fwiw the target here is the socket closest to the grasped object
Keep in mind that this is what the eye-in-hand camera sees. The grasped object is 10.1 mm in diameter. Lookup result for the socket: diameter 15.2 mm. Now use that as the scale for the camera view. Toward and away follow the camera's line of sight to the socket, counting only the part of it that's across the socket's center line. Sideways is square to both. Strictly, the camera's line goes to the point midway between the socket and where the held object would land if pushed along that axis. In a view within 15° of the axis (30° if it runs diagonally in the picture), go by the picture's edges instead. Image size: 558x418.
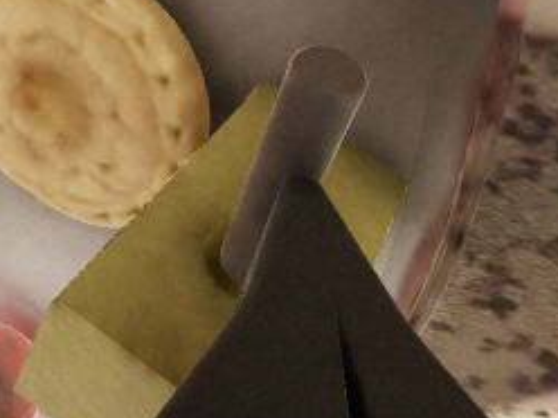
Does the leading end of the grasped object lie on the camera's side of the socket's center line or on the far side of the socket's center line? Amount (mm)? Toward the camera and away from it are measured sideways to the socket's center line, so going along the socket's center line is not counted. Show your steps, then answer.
Leading end at (247, 263), socket at (244, 261)
Gap along the axis ≈ 2.0 mm
Pushed straight in, it lands at (242, 269)
Its miss has a component of 7.5 px towards the camera
Scale that way ≈ 4.56 px/mm
Offset = 7.5 / 4.56 = 1.6 mm
Answer: camera's side, 1.6 mm
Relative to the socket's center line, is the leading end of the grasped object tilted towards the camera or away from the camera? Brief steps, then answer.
If it were straight, the grasped object would be seen about 41° from end-on
It's seen about 35° from end-on
Its rear end leans 41 - 35 = 6° towards the camera, so its leading end points away from the camera
Answer: away
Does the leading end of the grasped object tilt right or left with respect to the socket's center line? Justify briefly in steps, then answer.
Leading end at (247, 263)
30 mm back along its center line: (297, 147)
If it were straight, that would be at (331, 150)
The difference has a component of 29.4 px left
At about 7.17 px/mm, that's 29.4 / 7.17 = 4.1 mm
Its rear end leans asin(4.1 / 30) = 8° that way, so its leading end points right
Answer: right
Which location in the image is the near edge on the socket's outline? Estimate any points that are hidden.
(222, 290)
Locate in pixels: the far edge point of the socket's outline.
(264, 235)
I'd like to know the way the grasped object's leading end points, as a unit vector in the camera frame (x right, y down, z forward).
[-0.27, 0.69, 0.67]
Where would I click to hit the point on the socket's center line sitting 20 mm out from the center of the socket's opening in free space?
(295, 192)
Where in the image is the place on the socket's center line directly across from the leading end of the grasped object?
(249, 255)
